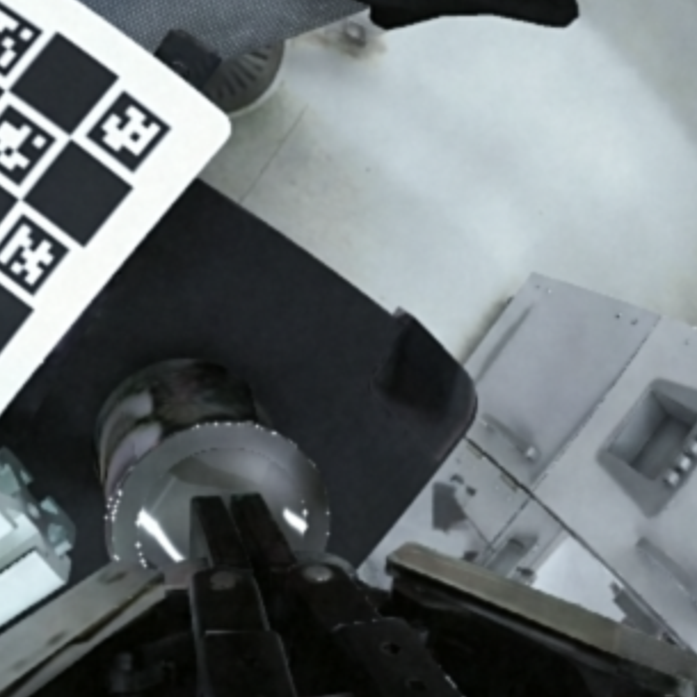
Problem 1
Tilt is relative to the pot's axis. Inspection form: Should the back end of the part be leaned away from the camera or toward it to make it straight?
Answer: The back end should be leaned 4° away from the camera.
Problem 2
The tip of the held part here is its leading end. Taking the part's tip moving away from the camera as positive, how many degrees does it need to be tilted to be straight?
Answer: -4°
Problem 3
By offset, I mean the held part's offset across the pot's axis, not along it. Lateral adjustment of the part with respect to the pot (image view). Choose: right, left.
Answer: Left
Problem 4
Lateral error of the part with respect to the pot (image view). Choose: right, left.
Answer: Right
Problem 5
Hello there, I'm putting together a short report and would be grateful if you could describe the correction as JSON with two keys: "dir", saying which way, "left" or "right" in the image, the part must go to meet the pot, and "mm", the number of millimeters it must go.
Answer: {"dir": "left", "mm": 4.0}
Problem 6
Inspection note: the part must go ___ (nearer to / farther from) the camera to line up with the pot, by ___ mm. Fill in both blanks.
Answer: Farther from, 6.5 mm
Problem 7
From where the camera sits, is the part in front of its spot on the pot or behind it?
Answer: in front
